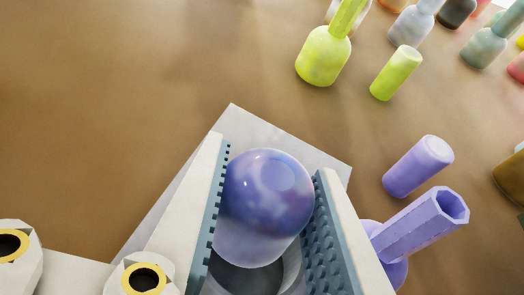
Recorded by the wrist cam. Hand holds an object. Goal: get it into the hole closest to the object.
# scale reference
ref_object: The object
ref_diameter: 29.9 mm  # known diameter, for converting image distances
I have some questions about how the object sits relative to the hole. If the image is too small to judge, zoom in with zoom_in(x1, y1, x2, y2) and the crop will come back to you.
zoom_in(70, 55, 310, 295)
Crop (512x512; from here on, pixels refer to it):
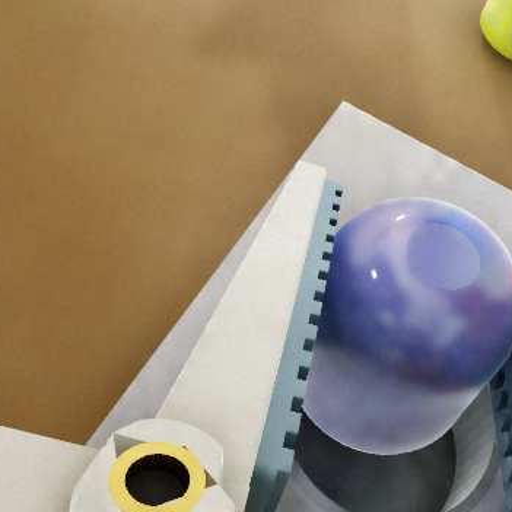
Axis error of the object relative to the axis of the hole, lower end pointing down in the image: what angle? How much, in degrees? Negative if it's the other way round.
1
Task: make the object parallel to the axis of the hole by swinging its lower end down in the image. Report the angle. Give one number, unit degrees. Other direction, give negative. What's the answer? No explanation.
-1
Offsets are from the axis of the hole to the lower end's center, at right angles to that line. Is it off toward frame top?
Yes
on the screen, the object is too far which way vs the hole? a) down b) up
b
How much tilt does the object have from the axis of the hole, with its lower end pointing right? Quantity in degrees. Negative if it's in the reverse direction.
1
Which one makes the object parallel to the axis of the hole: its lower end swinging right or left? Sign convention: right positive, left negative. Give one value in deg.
-1
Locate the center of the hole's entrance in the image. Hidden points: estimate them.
x=392, y=405
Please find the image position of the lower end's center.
x=377, y=365
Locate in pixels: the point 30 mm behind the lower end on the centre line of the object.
x=437, y=265
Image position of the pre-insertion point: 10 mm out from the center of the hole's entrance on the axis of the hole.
x=411, y=379
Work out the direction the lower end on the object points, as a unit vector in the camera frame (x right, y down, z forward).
[-0.30, 0.61, 0.74]
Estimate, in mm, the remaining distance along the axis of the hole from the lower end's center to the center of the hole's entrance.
2.1 mm
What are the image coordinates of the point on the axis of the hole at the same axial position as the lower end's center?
x=396, y=400
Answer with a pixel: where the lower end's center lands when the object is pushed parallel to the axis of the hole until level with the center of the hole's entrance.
x=373, y=370
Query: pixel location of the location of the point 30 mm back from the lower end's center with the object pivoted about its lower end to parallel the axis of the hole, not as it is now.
x=440, y=268
